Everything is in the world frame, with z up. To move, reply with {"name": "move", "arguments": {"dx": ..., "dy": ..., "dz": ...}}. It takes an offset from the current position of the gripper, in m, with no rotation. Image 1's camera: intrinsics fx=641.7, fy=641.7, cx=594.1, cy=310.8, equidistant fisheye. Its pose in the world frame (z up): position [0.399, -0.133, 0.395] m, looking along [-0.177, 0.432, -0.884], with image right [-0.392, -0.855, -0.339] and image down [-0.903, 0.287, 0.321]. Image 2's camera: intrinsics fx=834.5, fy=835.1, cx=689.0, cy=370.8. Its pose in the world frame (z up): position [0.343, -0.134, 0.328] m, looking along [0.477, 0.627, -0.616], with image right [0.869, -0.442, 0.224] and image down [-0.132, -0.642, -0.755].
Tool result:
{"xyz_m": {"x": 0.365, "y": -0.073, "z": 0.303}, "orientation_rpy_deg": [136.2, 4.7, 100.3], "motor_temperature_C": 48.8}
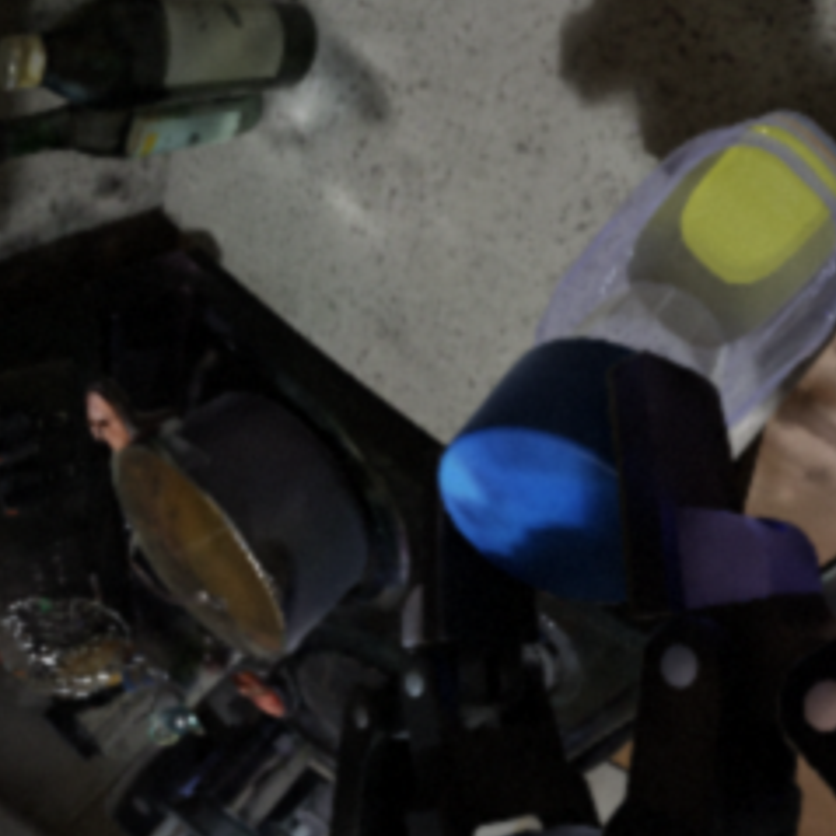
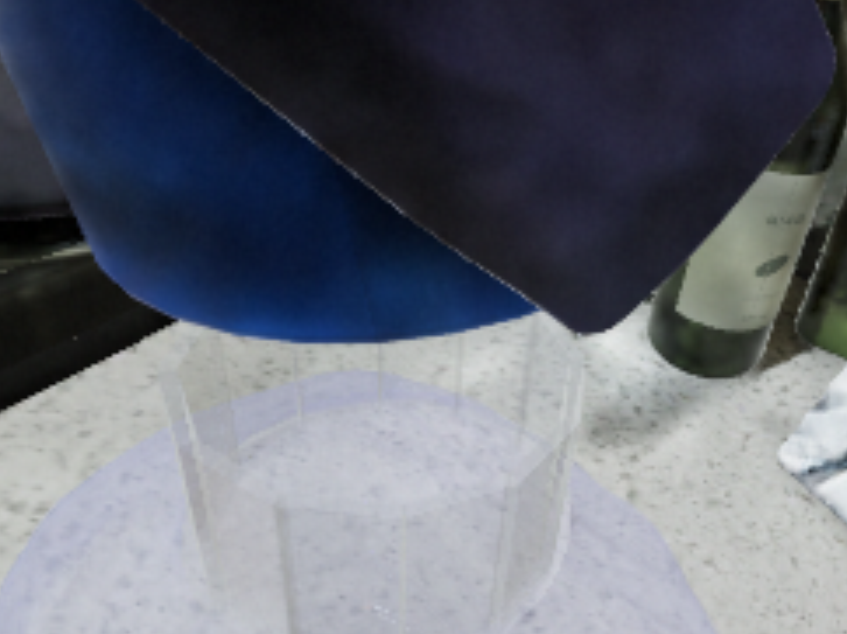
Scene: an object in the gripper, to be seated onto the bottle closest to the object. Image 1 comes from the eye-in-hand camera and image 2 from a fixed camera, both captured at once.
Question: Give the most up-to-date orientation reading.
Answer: [136.2, 4.7, 100.3]
